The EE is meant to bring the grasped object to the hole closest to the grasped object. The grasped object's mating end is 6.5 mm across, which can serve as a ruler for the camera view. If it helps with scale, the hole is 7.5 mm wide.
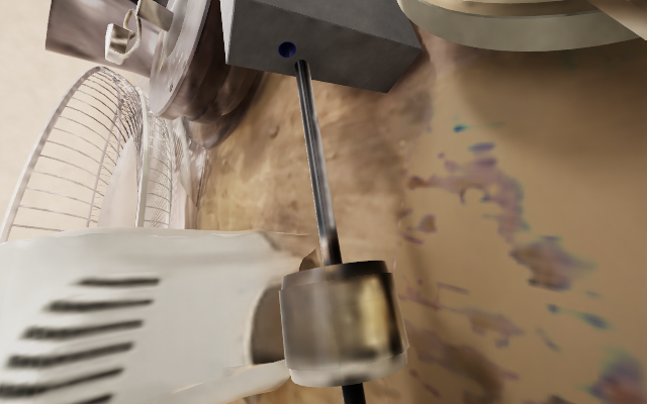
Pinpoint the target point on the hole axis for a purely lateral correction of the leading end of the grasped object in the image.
(289, 58)
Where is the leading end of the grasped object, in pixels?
(301, 64)
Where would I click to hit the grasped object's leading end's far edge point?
(302, 69)
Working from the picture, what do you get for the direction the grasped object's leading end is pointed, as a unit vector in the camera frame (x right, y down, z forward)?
[-0.15, -0.93, 0.33]
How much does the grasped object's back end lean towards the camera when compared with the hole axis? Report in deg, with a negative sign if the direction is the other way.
-1
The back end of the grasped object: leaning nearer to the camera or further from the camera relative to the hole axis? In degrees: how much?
1° further
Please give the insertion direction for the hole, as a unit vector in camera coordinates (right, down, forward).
[-0.20, -0.92, 0.35]
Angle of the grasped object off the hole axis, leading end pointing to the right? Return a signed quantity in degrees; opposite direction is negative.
3
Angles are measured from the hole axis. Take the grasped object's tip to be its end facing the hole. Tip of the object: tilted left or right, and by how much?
Right by 3°
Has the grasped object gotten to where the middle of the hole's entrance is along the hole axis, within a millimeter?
No
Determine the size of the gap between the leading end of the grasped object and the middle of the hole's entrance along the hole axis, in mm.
5.4
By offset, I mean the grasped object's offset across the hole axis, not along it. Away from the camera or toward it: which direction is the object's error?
Away from the camera.
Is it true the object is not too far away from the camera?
No
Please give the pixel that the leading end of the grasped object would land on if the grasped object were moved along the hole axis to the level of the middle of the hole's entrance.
(299, 55)
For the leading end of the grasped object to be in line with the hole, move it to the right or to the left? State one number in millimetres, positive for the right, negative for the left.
-4.8
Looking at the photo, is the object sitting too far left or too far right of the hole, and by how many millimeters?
Too far right, 4.8 mm
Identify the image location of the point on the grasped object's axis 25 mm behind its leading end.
(308, 109)
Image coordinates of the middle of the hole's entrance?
(287, 49)
